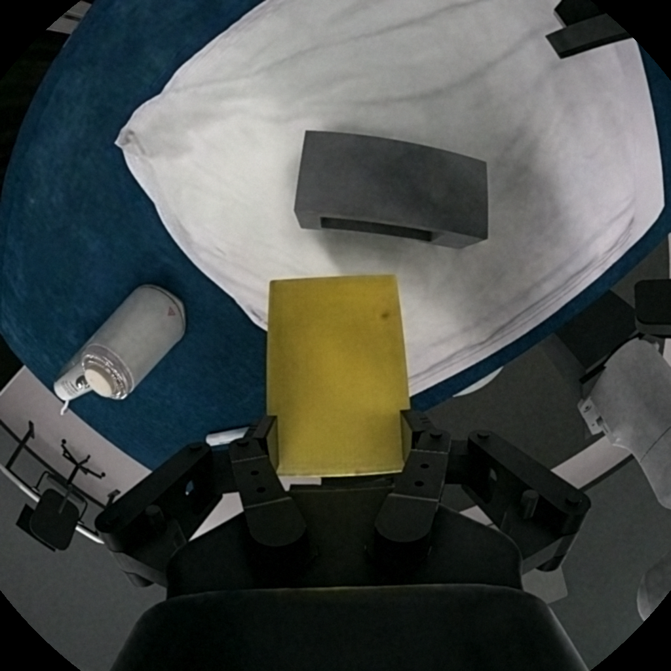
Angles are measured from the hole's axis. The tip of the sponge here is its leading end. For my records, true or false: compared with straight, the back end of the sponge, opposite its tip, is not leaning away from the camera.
True
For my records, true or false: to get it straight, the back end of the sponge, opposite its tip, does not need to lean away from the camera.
False
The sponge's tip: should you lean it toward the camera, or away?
toward
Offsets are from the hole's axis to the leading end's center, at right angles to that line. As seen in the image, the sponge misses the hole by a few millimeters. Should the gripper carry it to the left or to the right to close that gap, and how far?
To the right, 24.9 mm
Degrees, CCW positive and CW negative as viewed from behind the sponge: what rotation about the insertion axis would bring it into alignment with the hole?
-3°
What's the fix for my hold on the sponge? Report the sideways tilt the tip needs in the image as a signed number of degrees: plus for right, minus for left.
9°
